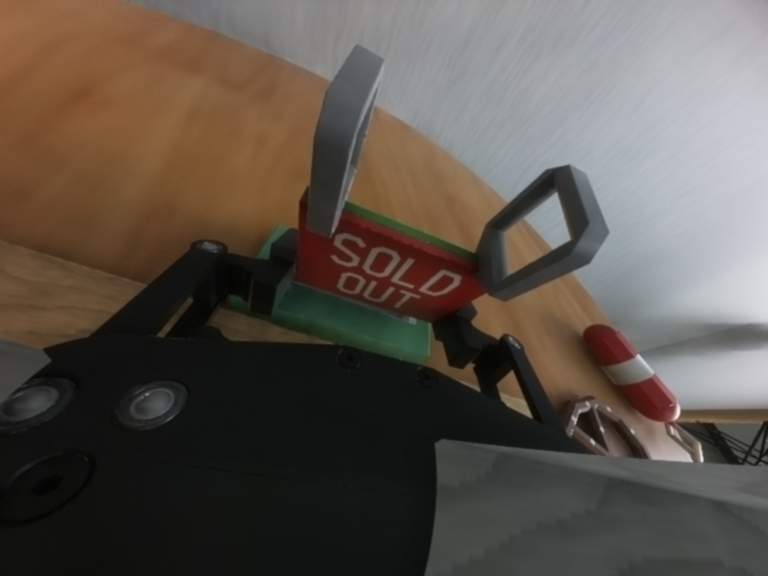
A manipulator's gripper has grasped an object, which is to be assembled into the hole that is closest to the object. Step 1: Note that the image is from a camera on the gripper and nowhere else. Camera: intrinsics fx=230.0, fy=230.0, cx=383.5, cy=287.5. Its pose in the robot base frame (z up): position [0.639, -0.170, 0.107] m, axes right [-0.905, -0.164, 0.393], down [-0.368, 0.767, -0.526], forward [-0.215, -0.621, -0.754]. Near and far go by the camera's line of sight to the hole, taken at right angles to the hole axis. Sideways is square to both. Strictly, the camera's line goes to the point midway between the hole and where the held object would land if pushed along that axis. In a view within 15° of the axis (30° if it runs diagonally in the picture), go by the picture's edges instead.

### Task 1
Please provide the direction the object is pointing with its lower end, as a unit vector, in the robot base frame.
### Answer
[-0.03, -0.16, -0.99]
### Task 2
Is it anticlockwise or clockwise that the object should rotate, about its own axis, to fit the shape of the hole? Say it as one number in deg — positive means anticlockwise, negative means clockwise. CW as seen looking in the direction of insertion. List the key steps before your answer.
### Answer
Across its lower end, its midline runs from (299, 275) to (431, 317)
Matched to the hole, that would run from (299, 274) to (431, 318)
So it's rolled about 1° anticlockwise
=> -1
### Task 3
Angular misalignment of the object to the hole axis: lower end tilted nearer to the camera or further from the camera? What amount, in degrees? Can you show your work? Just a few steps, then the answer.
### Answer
If it were straight, the object would be seen about 37° from end-on
It's seen about 28° from end-on
Its rear end leans 37 - 28 = 9° nearer to the camera, so its lower end points further from the camera
=> further, 9°
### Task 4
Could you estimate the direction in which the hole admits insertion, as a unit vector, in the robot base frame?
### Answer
[0.00, 0.00, -1.00]
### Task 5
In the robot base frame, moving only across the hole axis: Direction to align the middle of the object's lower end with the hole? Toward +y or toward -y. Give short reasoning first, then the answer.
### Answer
Move to the right ≈ -7.3 mm, along [-0.97, 0.23, 0.00]
Move further from the camera ≈ 2.0 mm, along [-0.23, -0.97, 0.00]
y: -7.3 × 0.23 + 2.0 × -0.97 = -3.6 mm
=> -y
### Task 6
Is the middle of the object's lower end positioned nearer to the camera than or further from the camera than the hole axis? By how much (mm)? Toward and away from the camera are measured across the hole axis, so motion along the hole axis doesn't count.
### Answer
nearer, 2.0 mm
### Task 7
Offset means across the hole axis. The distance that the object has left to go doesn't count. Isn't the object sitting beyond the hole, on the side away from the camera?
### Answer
No
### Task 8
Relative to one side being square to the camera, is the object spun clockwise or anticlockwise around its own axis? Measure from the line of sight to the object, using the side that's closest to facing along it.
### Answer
anticlockwise
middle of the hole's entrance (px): (351, 295)
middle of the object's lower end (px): (369, 297)
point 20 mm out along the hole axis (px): (366, 268)
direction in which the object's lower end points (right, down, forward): [-0.34, 0.41, 0.85]
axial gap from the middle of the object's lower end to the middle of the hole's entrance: 8.3 mm
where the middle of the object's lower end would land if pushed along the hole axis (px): (363, 307)
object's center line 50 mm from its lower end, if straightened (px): (439, 198)
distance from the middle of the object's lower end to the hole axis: 7.5 mm
